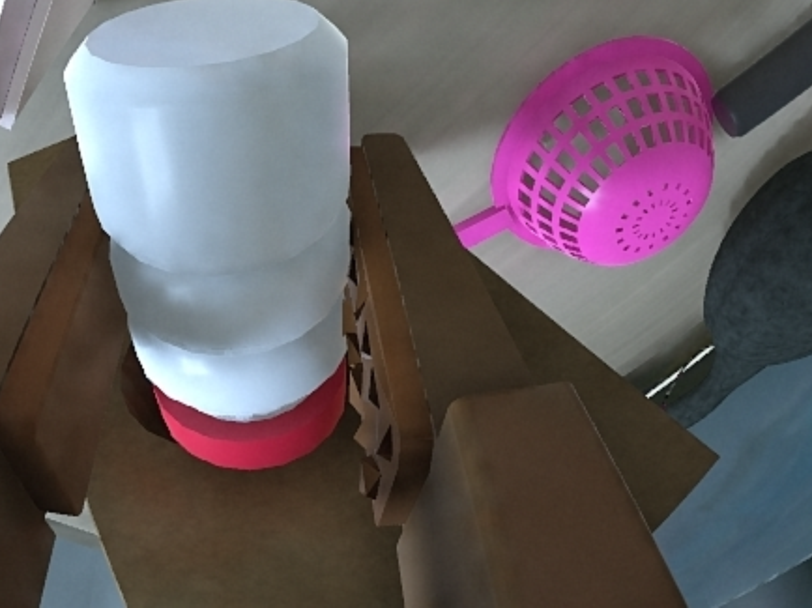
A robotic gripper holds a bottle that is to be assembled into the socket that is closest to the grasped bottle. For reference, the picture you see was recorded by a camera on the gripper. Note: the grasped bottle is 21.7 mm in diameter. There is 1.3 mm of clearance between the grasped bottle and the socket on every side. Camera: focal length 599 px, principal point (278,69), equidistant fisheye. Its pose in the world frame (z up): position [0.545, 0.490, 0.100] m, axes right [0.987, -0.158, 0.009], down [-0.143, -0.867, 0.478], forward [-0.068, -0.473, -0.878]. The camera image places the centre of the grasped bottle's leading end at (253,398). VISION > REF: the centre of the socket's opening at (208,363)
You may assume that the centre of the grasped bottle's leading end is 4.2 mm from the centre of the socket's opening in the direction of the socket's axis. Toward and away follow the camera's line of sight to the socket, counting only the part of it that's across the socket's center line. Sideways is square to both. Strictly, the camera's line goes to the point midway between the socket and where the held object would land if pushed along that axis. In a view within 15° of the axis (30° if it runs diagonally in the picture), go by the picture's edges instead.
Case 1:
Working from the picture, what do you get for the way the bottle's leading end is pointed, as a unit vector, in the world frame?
[-0.09, -0.99, 0.13]
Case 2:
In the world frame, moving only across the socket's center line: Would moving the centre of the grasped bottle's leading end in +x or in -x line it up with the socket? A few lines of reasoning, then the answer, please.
Move right ≈ -3.2 mm, along [0.92, 0.01, -0.39]
Move away from the camera ≈ 10.5 mm, along [-0.39, -0.01, -0.92]
x: -3.2 × 0.92 + 10.5 × -0.39 = -7.0 mm
=> -x
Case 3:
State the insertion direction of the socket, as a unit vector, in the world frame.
[0.01, -1.00, 0.00]
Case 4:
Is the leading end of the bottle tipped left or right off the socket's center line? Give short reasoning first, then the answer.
Leading end at (253,398)
30 mm back along its center line: (221,181)
If it were straight, that would be at (178,212)
The difference has a component of 52.3 px right
At about 11.95 px/mm, that's 52.3 / 11.95 = 4.4 mm
Its rear end leans asin(4.4 / 30) = 8° that way, so its leading end points left
=> Left
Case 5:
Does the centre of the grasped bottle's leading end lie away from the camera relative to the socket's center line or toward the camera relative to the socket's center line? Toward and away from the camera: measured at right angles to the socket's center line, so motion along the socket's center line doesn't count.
Toward
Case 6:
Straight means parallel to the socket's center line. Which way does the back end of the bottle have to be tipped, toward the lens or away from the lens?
Toward the lens
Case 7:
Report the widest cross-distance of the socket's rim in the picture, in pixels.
186 px
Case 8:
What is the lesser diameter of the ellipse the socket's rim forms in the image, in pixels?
147 px
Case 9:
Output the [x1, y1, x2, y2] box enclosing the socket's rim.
[120, 293, 302, 445]
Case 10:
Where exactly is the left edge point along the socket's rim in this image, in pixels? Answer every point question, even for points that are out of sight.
(121,396)
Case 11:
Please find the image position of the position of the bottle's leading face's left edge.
(165,424)
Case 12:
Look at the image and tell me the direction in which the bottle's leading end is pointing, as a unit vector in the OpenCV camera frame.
[0.07, 0.93, 0.36]
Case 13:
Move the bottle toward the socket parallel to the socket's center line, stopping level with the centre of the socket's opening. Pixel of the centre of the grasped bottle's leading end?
(260,415)
